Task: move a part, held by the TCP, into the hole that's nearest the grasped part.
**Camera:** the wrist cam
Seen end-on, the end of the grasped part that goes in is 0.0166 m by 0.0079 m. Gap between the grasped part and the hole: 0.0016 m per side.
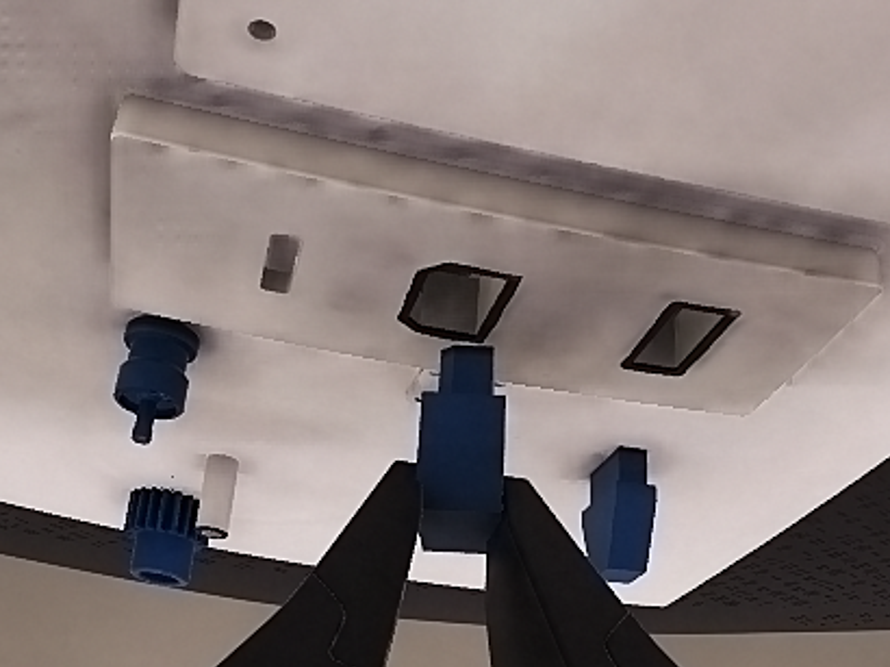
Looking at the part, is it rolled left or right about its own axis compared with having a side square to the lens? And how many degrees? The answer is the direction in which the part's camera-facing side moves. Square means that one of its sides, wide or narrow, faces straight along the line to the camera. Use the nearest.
3 degrees left

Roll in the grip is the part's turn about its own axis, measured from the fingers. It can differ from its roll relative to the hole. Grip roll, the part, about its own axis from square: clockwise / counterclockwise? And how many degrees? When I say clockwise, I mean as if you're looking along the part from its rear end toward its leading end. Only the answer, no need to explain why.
10 degrees counterclockwise

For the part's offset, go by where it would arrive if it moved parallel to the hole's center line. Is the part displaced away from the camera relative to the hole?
Yes

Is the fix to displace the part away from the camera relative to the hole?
No

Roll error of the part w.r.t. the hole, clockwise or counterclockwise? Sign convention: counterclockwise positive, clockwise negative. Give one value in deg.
16

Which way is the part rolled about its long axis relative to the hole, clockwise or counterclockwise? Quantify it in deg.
16 degrees counterclockwise

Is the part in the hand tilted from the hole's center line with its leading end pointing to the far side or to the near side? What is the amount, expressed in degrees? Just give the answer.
1 degree to the near side

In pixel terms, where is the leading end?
(468, 369)

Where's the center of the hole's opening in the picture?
(454, 304)

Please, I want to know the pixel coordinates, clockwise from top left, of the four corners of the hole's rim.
(431, 265), (510, 280), (475, 339), (404, 325)

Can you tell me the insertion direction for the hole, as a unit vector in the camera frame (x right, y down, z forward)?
[0.01, -0.75, 0.66]

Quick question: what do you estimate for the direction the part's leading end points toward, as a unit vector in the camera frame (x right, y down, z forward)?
[0.01, -0.76, 0.65]

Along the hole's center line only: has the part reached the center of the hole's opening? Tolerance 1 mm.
No

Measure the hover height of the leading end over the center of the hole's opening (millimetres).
8.2

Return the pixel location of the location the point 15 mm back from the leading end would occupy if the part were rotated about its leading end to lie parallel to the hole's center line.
(462, 458)

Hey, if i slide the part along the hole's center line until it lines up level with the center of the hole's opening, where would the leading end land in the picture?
(471, 323)
